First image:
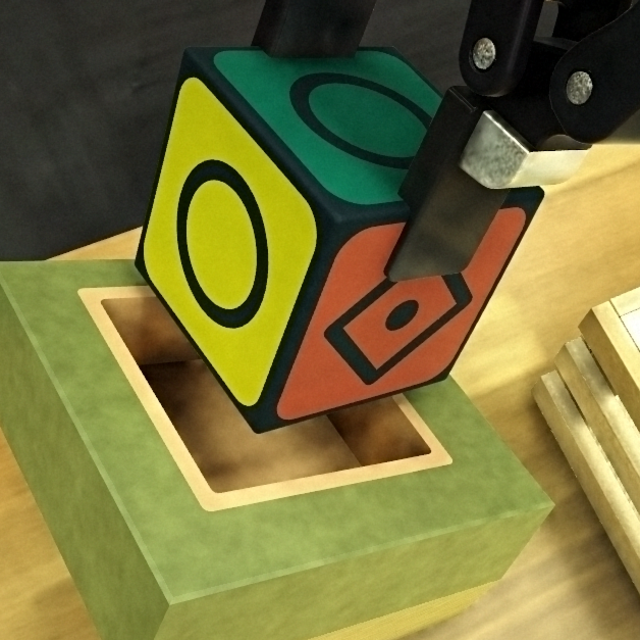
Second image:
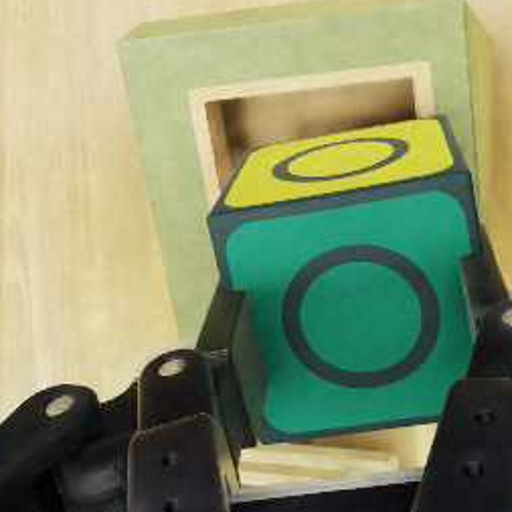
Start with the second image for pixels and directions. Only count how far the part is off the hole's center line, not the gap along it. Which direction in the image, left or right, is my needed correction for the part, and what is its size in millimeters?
Left, 11.2 mm
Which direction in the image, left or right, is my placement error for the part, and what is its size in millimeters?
Right, 11.2 mm
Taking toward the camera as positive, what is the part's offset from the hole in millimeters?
-8.1 mm
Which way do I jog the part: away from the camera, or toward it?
toward
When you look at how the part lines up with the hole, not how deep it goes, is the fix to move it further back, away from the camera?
No
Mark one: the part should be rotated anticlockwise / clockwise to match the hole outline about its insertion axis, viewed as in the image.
clockwise
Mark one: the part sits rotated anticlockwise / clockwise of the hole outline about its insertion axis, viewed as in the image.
anticlockwise
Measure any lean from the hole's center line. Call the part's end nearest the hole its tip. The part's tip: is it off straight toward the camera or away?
Away, by 5°.
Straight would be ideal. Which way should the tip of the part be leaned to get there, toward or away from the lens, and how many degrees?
Toward the lens, 5°
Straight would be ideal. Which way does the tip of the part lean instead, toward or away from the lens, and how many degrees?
Away from the lens, 5°
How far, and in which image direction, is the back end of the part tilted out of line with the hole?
2° to the left
